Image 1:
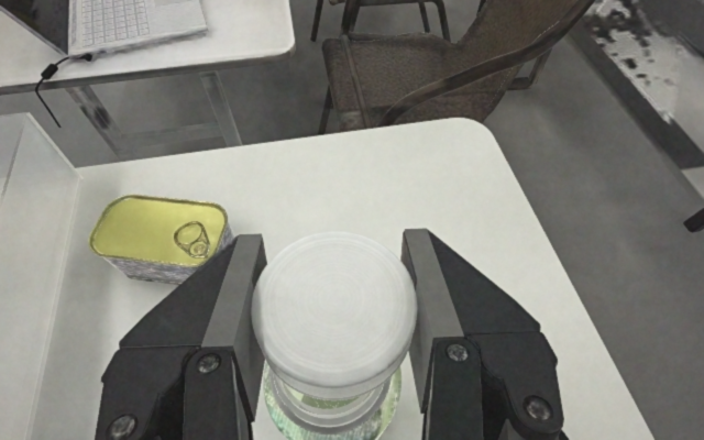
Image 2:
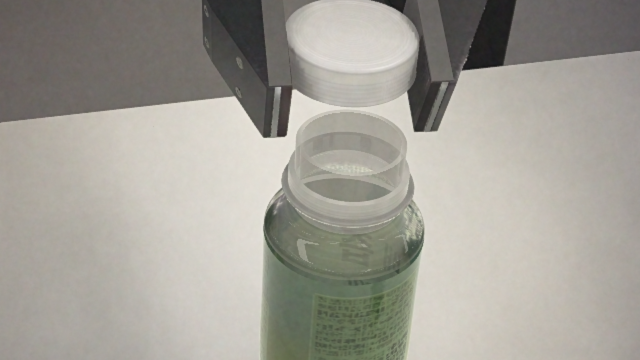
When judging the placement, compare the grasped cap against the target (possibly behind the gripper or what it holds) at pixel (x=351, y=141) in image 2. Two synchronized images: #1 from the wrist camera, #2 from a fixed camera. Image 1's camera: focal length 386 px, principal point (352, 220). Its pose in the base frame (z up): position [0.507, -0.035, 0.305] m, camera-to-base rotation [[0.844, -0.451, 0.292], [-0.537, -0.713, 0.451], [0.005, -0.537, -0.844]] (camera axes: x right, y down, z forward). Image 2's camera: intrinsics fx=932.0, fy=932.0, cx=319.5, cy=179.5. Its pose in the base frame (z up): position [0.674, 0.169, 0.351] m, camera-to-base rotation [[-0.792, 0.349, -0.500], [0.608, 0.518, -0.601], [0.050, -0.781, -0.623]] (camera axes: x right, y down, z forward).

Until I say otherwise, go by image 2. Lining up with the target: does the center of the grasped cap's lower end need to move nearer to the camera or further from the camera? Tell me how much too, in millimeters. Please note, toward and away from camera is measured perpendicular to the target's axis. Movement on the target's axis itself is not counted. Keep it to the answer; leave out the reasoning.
Further, 3 mm
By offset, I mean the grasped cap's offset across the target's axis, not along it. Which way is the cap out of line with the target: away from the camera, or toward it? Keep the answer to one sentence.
It is out of line toward the camera.
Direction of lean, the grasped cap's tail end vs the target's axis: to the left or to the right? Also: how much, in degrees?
Right, 0.4°
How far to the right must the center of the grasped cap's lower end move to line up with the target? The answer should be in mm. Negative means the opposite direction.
3
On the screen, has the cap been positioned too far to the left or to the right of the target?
It has been positioned too far to the left.
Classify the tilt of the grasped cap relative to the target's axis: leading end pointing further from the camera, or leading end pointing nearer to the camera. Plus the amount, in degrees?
Further, 3.3°
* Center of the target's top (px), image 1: (328, 353)
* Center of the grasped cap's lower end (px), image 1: (335, 317)
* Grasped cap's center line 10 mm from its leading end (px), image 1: (334, 301)
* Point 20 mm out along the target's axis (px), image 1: (325, 335)
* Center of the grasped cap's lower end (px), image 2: (348, 66)
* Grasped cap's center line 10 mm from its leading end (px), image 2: (351, 37)
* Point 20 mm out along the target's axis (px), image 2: (356, 86)
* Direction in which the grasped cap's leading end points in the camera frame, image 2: [-0.05, 0.74, 0.67]
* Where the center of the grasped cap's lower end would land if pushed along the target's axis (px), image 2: (342, 145)
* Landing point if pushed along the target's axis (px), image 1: (338, 346)
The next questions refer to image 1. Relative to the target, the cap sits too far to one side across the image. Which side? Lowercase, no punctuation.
right
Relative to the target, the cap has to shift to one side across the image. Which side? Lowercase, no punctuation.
left
